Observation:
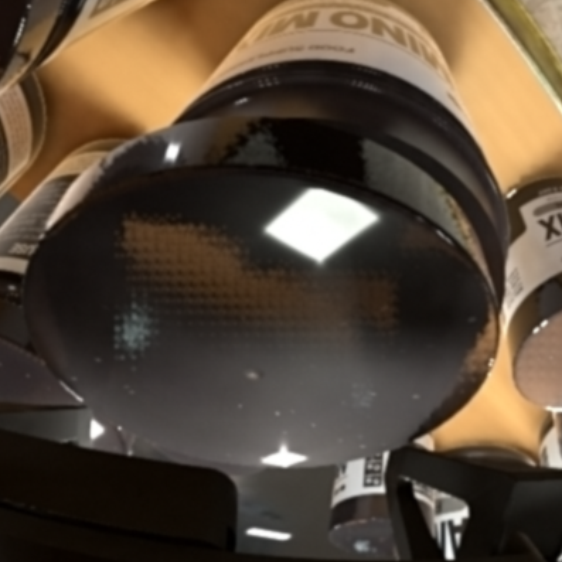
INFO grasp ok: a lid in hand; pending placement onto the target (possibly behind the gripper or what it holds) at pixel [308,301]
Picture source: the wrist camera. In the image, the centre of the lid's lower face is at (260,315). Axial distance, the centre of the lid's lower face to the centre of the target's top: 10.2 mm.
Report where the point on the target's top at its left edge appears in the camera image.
(121,261)
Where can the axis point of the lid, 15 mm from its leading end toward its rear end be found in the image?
(255,359)
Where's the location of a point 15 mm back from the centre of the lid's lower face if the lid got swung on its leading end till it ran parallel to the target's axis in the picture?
(250,355)
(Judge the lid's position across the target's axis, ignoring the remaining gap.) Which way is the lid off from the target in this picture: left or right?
left
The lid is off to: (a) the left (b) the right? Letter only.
a
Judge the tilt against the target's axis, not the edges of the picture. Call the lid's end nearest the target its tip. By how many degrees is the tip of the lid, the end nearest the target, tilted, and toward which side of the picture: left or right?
6° to the left
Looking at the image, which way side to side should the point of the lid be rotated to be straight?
Right
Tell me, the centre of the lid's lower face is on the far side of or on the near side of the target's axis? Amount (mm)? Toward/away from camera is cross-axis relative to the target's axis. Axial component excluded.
Near side, 1 mm
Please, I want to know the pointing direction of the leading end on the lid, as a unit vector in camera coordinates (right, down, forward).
[0.07, -0.69, 0.72]
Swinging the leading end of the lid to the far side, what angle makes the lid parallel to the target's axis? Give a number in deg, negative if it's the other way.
5
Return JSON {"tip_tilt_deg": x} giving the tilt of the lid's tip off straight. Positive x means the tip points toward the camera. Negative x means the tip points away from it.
{"tip_tilt_deg": 5}
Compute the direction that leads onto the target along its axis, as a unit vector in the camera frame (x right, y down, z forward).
[0.17, -0.61, 0.77]
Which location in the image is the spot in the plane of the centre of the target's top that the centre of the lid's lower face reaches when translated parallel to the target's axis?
(267,291)
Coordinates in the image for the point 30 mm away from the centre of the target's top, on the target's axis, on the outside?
(294,382)
